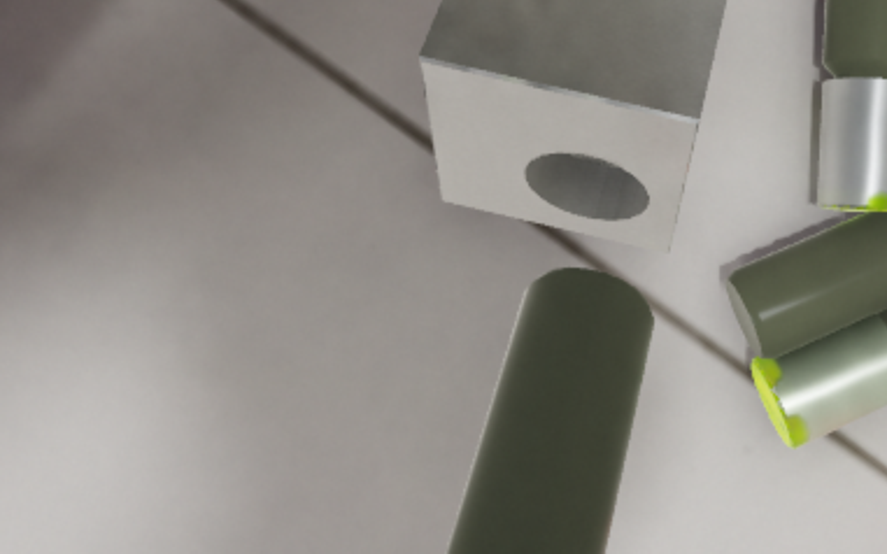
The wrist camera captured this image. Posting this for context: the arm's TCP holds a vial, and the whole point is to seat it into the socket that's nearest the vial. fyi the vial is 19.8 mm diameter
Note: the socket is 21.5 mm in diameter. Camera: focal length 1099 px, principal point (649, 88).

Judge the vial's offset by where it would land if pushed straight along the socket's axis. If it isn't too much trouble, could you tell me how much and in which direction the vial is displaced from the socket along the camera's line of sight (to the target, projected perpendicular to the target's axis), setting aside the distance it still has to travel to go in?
10.0 mm toward the camera
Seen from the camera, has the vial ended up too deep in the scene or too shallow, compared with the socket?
Too shallow
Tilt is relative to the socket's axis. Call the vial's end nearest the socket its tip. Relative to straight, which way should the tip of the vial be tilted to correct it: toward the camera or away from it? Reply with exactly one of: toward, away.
toward
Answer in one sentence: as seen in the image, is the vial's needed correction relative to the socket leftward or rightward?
Its needed correction is leftward.
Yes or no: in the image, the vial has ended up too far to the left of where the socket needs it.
No
